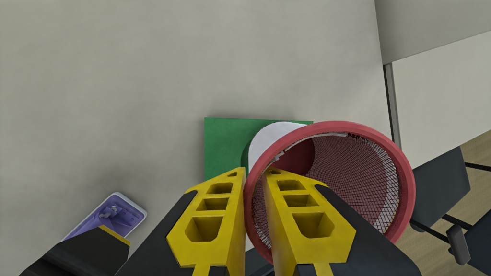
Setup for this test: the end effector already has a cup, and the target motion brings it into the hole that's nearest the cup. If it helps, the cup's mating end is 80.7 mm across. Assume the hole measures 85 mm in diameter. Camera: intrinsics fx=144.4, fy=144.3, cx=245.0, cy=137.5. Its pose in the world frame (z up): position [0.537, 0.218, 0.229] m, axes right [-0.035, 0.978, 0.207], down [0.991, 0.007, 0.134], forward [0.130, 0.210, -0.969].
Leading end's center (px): (281,154)
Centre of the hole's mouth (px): (270,161)
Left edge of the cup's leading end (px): (247,154)
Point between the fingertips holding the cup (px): (253,172)
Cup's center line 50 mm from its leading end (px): (296,171)
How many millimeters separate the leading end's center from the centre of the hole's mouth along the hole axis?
Unclear from this far: about 25 to 47 mm. A closer look would settle it.
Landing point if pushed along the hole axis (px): (271,149)
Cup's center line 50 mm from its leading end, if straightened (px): (307,168)
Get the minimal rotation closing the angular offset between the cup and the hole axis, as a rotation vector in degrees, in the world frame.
[-11, -3, 0]
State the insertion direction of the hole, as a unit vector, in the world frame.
[0.00, 0.00, -1.00]
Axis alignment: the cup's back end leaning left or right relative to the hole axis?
Left
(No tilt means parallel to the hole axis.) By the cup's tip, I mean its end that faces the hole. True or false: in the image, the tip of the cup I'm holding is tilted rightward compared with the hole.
True
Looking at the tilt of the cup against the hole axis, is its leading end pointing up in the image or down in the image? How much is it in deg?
Up, 3 degrees
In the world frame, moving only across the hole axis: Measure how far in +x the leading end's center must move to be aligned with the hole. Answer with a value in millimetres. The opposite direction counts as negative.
17.4
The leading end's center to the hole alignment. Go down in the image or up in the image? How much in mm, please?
Down, 17.4 mm
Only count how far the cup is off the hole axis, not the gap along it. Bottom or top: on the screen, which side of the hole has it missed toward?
top
